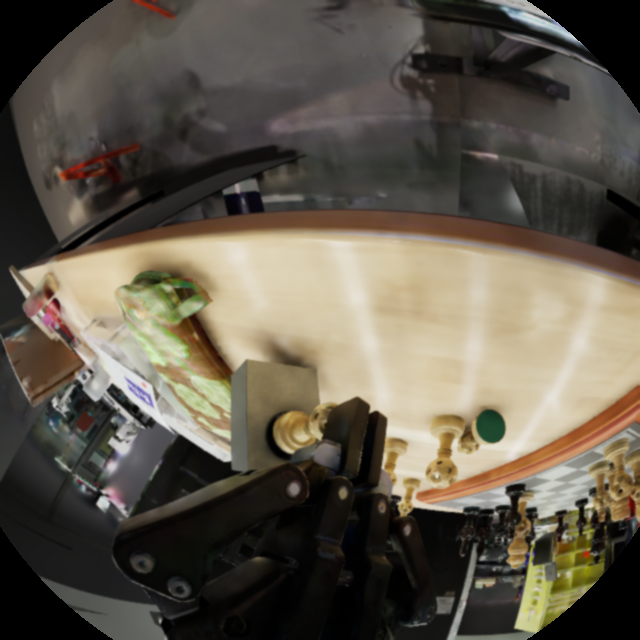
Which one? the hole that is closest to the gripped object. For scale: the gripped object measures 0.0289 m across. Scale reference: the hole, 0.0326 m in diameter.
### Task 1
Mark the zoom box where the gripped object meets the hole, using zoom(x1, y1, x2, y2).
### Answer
zoom(240, 390, 350, 500)
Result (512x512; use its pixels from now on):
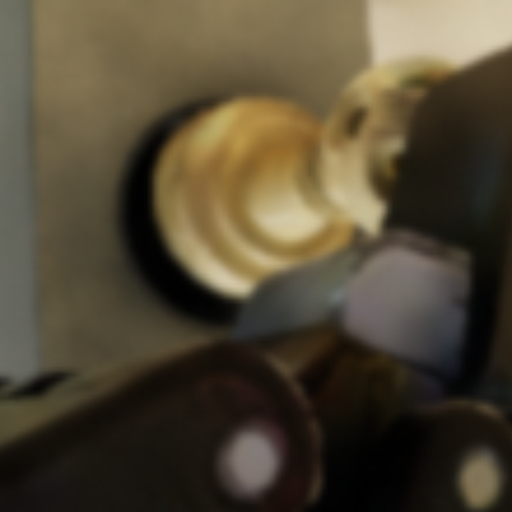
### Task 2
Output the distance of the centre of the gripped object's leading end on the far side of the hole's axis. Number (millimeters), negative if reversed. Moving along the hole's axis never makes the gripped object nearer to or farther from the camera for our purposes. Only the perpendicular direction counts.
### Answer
+1.7
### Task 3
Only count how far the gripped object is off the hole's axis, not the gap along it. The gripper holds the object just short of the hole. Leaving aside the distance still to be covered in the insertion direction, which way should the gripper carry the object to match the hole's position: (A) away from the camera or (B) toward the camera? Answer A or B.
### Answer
B
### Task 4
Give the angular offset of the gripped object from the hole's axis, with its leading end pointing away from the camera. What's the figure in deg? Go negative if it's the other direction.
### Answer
-1
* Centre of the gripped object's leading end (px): (245,201)
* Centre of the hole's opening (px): (230,216)
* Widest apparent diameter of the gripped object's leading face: 198 px
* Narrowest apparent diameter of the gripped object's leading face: 174 px
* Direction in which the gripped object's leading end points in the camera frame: [-0.56, 0.47, 0.68]
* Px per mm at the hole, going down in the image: 6.8
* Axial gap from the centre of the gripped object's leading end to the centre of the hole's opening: 2.5 mm
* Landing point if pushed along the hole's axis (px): (237,202)
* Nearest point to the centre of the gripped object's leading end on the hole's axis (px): (238,215)
